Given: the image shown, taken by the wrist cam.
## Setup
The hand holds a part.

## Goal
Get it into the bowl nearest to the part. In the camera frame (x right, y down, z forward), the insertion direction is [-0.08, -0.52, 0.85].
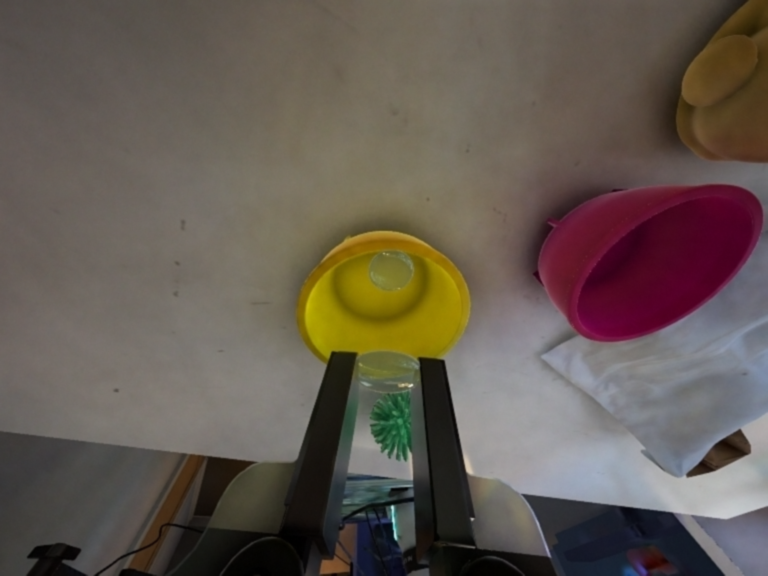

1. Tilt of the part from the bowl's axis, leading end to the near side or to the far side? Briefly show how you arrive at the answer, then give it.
If it were straight, the part would be seen about 49° from end-on
It's seen about 68° from end-on
Its rear end leans 68 - 49 = 19° to the far side, so its leading end points to the near side
So: near side
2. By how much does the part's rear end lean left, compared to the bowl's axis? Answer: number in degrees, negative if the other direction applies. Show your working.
Leading end at (387, 361)
10 mm back along its center line: (385, 397)
If it were straight, that would be at (391, 392)
The difference has a component of 6.6 px left
At about 3.8 px/mm, that's 6.6 / 3.8 = 1.7 mm
Its rear end leans asin(1.7 / 10) = 10° that way, so its leading end points right
So: +10
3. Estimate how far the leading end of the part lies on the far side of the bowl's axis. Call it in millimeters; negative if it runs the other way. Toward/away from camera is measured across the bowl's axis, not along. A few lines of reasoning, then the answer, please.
Leading end at (387, 361), bowl at (385, 322)
Gap along the axis ≈ 15.0 mm
Pushed straight in, it lands at (383, 327)
Its miss has a component of 4.7 px to the far side
Scale that way ≈ 2.21 px/mm
Offset = 4.7 / 2.21 = 2.1 mm
So: +2.1
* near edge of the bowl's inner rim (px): (376, 250)
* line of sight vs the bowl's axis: 40 deg
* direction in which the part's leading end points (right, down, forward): [0.07, -0.77, 0.63]
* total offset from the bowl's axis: 2.3 mm
